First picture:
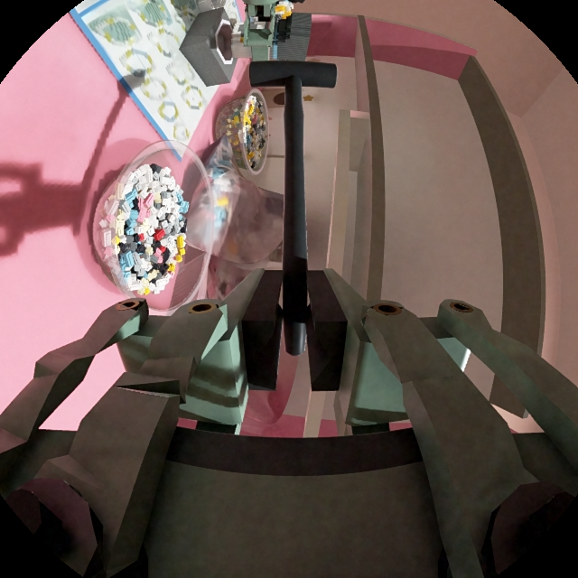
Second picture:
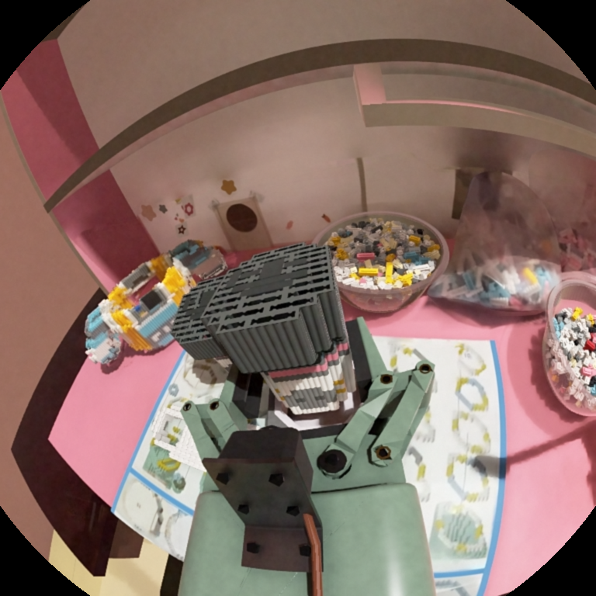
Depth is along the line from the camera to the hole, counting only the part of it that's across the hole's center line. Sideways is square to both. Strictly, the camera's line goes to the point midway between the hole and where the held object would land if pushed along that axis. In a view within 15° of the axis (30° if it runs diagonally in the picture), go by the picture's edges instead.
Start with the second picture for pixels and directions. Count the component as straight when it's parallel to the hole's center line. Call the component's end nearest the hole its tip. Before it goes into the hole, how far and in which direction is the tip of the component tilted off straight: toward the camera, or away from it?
12° toward the camera
